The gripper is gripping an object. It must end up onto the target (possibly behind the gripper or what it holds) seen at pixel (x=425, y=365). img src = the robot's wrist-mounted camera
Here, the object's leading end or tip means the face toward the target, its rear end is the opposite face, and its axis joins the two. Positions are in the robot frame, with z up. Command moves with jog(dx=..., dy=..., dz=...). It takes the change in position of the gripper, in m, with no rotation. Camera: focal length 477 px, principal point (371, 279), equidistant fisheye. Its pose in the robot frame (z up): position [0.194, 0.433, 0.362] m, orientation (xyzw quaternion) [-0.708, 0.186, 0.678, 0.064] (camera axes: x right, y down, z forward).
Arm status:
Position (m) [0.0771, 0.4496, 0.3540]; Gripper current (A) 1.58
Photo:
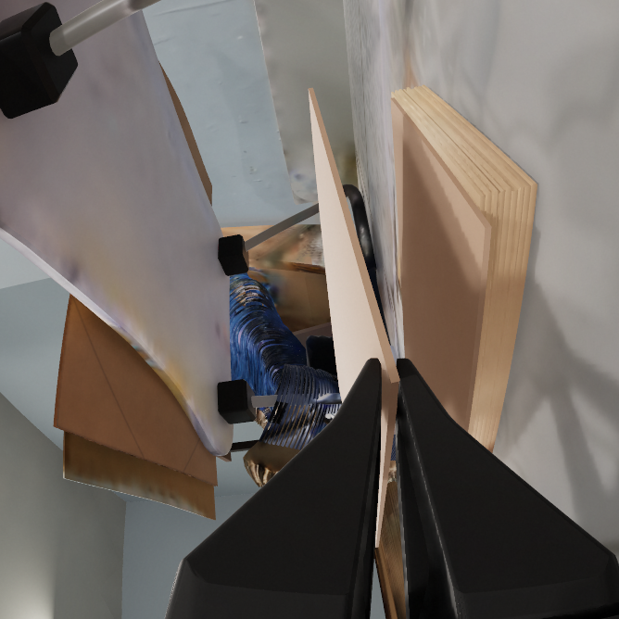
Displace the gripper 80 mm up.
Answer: jog(dx=0.0000, dy=0.0000, dz=0.0800)
